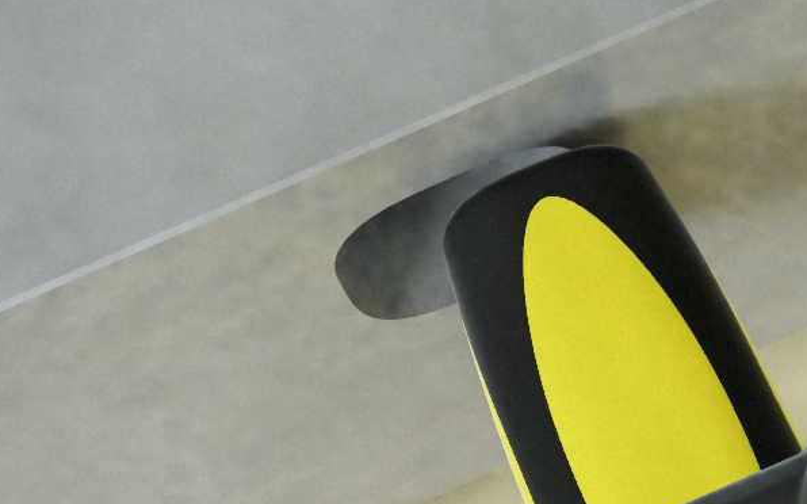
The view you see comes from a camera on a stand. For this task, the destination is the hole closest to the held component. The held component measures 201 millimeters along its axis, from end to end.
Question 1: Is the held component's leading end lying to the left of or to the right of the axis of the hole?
right

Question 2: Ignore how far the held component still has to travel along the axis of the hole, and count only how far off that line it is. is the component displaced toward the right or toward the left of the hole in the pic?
toward the right

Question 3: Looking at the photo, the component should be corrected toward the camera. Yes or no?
No

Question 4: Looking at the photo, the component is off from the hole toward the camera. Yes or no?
Yes

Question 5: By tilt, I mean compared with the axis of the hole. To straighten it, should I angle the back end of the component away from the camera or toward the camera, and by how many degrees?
Away from the camera, 4 degrees
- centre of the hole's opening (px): [470, 237]
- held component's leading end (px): [540, 201]
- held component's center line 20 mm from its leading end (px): [613, 364]
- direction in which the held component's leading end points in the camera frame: [-0.39, -0.82, 0.41]
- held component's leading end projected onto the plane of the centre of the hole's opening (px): [533, 187]
